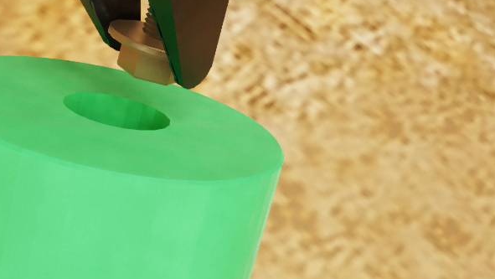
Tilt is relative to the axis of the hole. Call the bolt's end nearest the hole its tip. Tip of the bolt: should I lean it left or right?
Right.

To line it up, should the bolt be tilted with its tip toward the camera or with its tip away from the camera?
Tilt it 3° with its tip toward the camera.

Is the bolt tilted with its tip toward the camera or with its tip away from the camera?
It's tilted 3° with its tip away from the camera.

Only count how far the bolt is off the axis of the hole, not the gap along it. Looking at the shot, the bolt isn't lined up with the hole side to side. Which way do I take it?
Left

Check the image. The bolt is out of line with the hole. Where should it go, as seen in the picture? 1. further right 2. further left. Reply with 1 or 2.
2

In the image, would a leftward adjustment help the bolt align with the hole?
Yes

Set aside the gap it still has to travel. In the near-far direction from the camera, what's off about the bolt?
It's too far from the camera.

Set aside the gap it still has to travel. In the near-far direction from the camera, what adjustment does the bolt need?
Move it nearer the camera.
